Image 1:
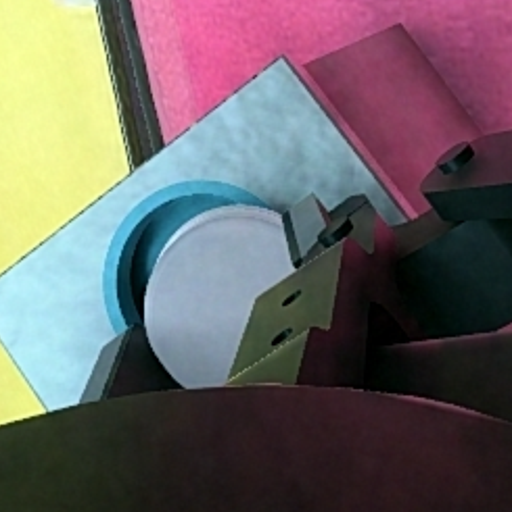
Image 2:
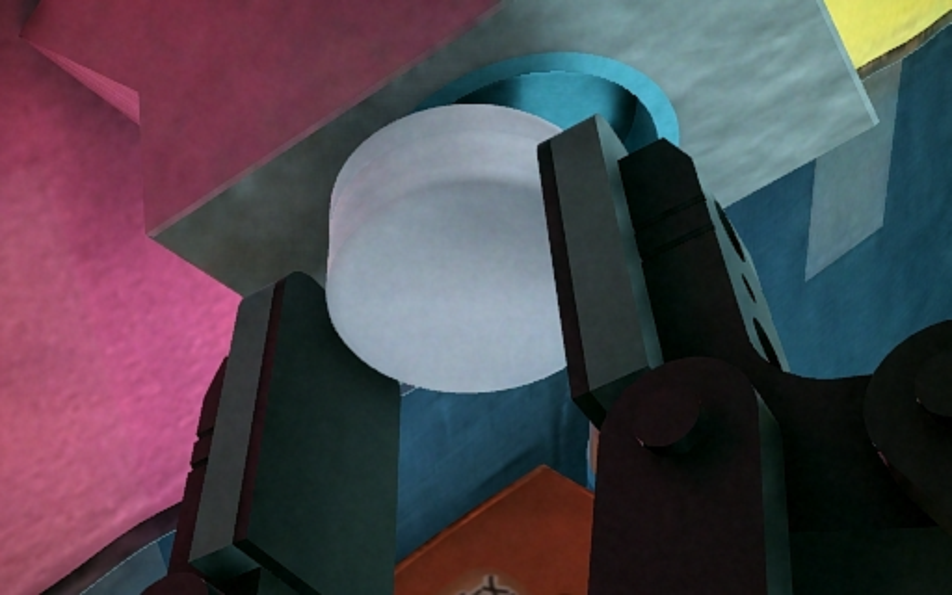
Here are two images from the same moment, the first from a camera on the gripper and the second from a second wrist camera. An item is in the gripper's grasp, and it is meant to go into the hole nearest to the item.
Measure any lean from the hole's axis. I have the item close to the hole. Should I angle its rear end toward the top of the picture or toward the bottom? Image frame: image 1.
Top
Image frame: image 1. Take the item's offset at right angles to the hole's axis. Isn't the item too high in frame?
No
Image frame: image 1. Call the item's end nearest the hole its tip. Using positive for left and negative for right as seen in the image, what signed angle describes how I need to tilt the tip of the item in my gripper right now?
-10°
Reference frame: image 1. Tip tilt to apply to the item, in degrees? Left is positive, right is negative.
-10°
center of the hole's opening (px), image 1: (201, 282)
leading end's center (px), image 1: (239, 292)
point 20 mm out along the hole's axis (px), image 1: (174, 297)
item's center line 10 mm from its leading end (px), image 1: (238, 305)
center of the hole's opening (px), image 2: (526, 178)
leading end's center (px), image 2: (468, 214)
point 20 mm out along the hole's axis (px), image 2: (568, 304)
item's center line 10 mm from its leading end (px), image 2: (471, 274)
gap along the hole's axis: 5.8 mm
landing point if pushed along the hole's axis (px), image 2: (458, 179)
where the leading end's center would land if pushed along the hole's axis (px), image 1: (245, 288)
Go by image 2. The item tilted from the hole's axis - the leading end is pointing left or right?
right
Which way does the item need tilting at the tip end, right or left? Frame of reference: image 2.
Left
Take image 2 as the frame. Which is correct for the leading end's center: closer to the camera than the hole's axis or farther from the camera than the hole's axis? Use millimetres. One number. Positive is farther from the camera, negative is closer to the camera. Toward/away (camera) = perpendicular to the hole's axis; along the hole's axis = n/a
-3.5
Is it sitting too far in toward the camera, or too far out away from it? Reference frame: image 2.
Too far in toward the camera
